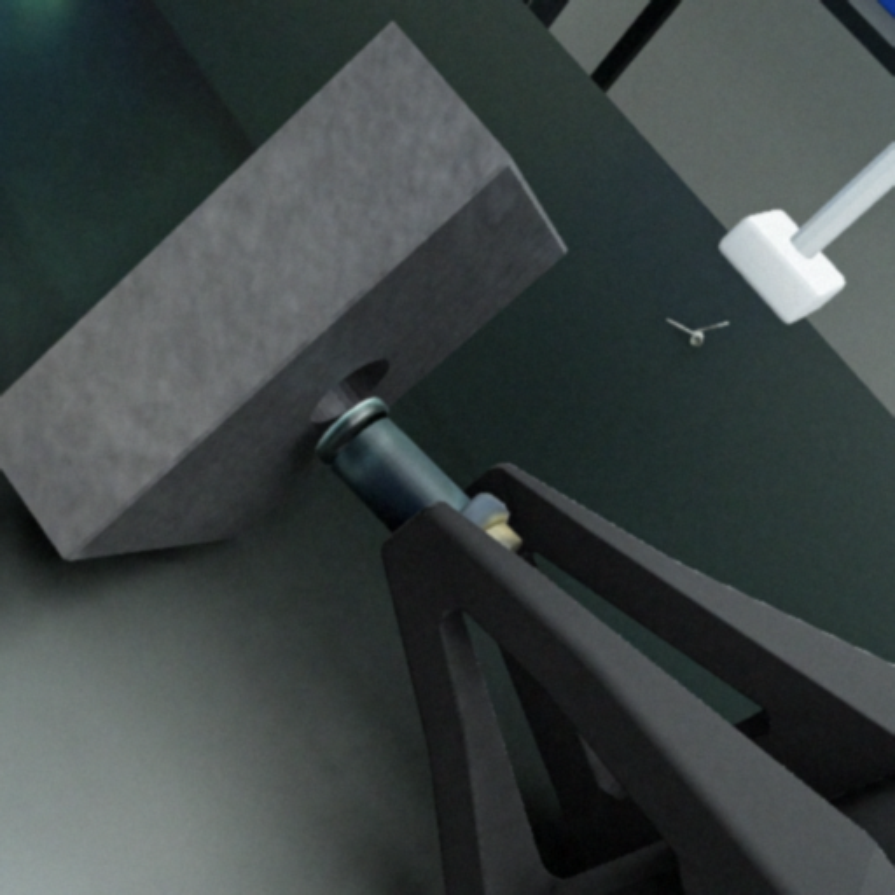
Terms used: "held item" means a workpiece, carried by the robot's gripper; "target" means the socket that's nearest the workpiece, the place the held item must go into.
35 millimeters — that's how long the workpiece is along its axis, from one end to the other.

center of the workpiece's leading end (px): (347, 426)
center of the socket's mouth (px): (350, 391)
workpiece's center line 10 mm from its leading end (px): (386, 469)
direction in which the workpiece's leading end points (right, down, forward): [-0.67, -0.72, 0.18]
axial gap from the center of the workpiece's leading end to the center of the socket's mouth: 3.5 mm
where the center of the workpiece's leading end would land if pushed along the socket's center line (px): (334, 410)

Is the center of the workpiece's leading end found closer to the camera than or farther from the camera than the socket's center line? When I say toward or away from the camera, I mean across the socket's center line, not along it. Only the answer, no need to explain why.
farther

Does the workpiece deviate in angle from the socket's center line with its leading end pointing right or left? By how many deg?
5° left

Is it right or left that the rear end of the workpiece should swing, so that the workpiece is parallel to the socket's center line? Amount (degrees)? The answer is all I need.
5° left
